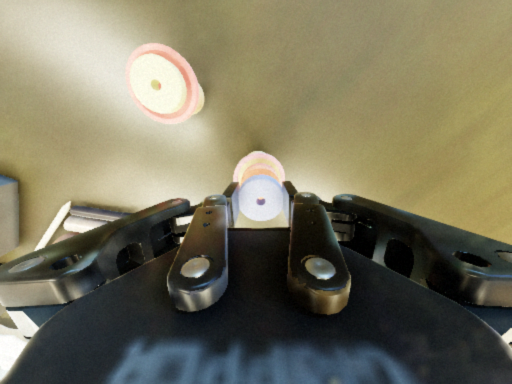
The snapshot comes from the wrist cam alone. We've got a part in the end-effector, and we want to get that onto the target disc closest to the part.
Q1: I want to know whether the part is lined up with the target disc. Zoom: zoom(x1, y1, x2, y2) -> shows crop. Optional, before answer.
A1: zoom(210, 150, 310, 250)
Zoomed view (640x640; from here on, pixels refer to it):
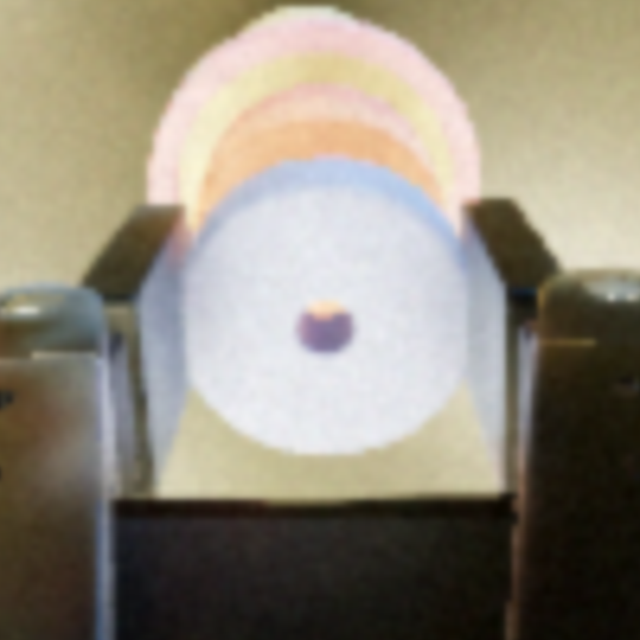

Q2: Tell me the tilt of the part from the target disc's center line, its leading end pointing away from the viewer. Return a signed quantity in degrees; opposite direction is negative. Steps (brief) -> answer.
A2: If it were straight, the part would be seen about 26° from end-on
It's seen about 25° from end-on
Its rear end leans 26 - 25 = 1° toward the viewer, so its leading end points away from the viewer
Answer: 1

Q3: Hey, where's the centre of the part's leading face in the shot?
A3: (325, 290)

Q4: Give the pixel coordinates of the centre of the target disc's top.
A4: (322, 242)

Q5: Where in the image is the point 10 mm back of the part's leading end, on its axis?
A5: (325, 325)

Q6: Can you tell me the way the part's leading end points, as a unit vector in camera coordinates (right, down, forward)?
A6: [0.02, -0.40, 0.91]

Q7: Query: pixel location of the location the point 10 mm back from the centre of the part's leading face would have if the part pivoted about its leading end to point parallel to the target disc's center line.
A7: (330, 326)

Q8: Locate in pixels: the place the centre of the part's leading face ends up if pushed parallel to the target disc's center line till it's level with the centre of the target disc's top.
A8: (318, 242)
